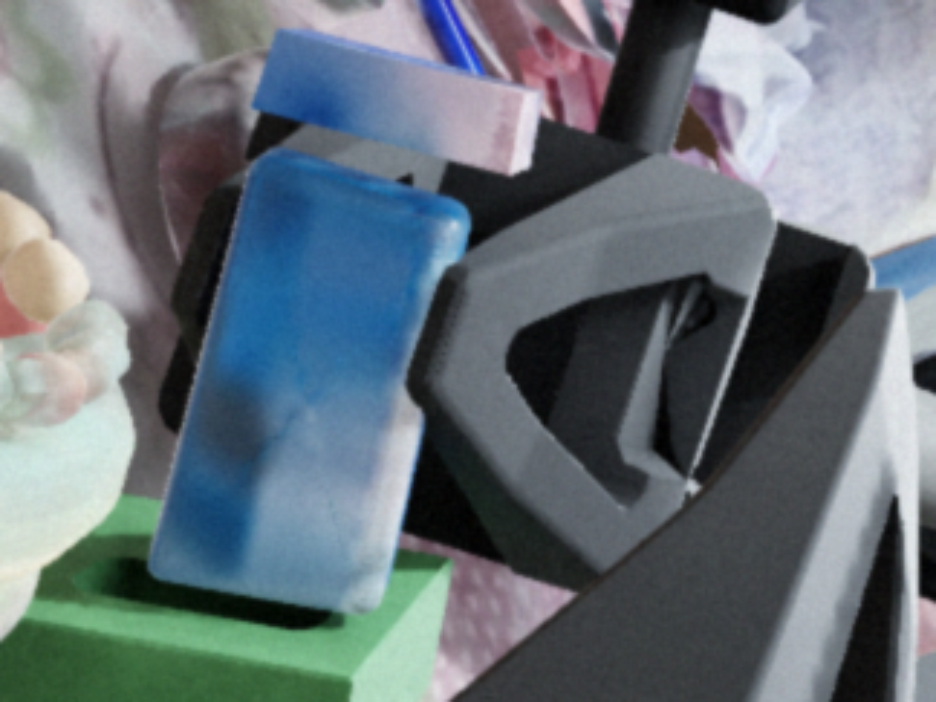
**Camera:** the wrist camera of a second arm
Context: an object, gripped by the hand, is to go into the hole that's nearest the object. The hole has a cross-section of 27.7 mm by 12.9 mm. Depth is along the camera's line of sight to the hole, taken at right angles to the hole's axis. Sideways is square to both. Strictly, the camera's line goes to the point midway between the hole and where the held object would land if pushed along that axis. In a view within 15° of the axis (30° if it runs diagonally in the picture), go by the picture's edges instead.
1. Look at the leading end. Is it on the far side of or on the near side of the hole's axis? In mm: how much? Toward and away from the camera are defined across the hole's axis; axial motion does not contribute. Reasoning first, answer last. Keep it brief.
Leading end at (267, 592), hole at (208, 593)
Gap along the axis ≈ 2.0 mm
Pushed straight in, it lands at (264, 607)
Its miss has a component of 10.0 px to the near side
Scale that way ≈ 3.14 px/mm
Offset = 10.0 / 3.14 = 3.2 mm
Final answer: 3.2 mm to the near side

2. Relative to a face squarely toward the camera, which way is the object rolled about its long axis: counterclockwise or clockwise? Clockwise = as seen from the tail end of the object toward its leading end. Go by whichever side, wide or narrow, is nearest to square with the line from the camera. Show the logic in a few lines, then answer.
Across its leading end, its midline runs from (153, 573) to (377, 610)
Square to the camera, that would run from (149, 578) to (379, 604)
So it's rolled about 8° clockwise
Final answer: clockwise

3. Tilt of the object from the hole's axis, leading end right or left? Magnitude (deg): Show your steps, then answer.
Leading end at (267, 592)
50 mm back along its center line: (345, 181)
If it were straight, that would be at (336, 178)
The difference has a component of 9.1 px right
At about 9.78 px/mm, that's 9.1 / 9.78 = 0.9 mm
Its tail end leans asin(0.9 / 50) = 1° that way, so its leading end points left
Final answer: 1° left

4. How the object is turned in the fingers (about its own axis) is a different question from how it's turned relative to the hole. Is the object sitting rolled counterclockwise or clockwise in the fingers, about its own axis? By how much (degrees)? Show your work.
Across its leading end, its midline runs from (153, 573) to (377, 610)
Square in the fingers, that would run from (162, 565) to (370, 618)
So it's rolled about 13° counterclockwise
Final answer: 13° counterclockwise

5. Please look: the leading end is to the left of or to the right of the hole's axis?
right

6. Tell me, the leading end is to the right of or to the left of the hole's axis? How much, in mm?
6.2 mm right

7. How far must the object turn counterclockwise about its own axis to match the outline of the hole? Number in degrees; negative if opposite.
-7

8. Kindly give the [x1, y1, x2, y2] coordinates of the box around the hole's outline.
[74, 557, 335, 630]

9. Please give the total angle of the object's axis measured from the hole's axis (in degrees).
1
